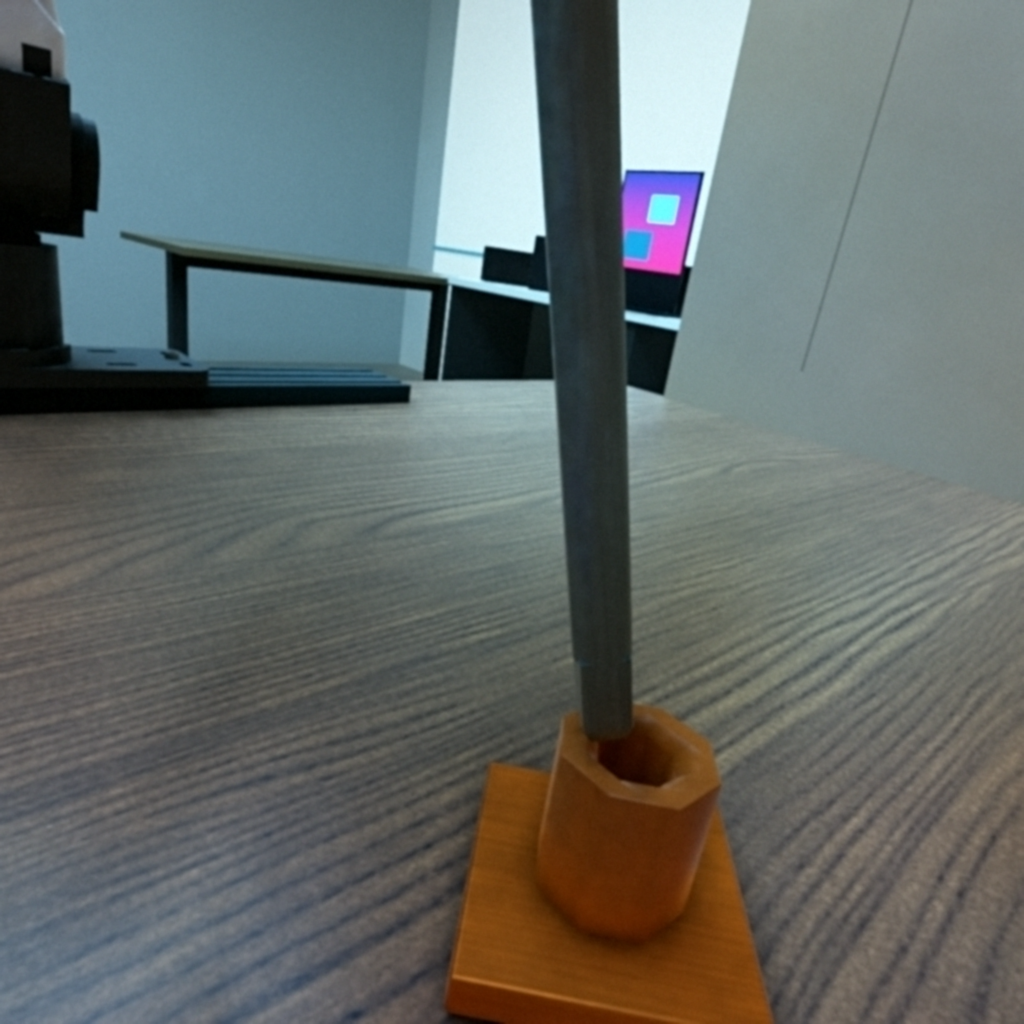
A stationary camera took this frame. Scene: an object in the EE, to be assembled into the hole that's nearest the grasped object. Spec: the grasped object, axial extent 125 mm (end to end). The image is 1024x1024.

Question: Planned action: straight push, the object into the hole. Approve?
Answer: Not yet. Swing the object's back end 11° to the right and 8° further from the camera, pivoting on its bottom. Move the object 6.1 mm to the right and 2.5 mm further from the camera. Then slide it straight in.

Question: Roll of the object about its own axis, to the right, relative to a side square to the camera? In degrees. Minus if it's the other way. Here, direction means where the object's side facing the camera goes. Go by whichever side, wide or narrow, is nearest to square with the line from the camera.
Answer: 10

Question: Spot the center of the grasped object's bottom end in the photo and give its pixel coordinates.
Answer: x=604, y=728

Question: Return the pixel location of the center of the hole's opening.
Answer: x=638, y=747

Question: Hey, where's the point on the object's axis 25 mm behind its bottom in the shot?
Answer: x=599, y=597

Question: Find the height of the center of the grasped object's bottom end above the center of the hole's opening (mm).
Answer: 3.5

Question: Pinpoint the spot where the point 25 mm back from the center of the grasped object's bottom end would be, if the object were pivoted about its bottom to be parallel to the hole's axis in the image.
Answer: x=635, y=593

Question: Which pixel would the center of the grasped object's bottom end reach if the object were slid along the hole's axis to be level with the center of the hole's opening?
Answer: x=600, y=745
